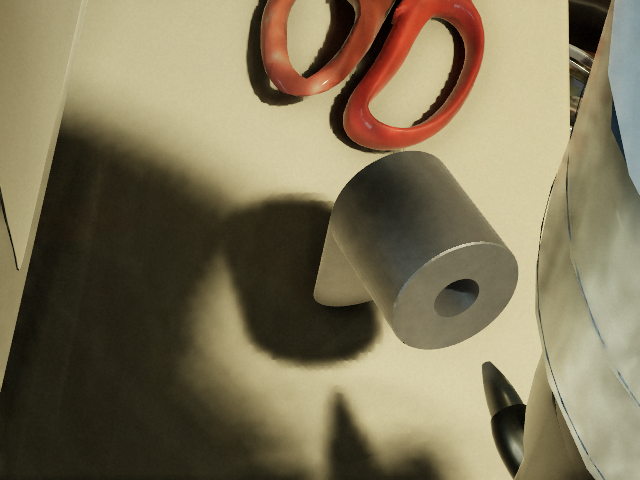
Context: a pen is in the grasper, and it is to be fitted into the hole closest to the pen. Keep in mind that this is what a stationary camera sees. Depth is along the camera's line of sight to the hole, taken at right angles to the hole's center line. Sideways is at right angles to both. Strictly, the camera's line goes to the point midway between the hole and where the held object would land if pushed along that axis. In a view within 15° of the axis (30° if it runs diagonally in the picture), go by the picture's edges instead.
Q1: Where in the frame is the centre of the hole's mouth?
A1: (456, 298)
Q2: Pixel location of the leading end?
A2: (486, 363)
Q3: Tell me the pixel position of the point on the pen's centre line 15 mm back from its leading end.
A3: (507, 410)
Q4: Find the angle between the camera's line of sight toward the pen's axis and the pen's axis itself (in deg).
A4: 62.1
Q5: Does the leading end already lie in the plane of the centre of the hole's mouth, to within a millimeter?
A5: no
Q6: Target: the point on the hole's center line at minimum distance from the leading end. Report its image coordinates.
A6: (490, 346)
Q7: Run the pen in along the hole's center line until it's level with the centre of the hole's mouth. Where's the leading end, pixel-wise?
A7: (452, 315)
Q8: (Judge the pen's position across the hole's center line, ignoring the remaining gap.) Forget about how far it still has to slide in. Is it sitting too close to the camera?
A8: No
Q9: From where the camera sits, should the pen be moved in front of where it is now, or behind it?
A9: in front
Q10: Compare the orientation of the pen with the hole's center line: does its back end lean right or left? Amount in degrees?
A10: 9.3 degrees left
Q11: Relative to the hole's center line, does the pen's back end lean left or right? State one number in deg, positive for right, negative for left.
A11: -9.3
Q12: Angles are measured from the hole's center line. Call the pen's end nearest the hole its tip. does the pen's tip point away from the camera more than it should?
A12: no
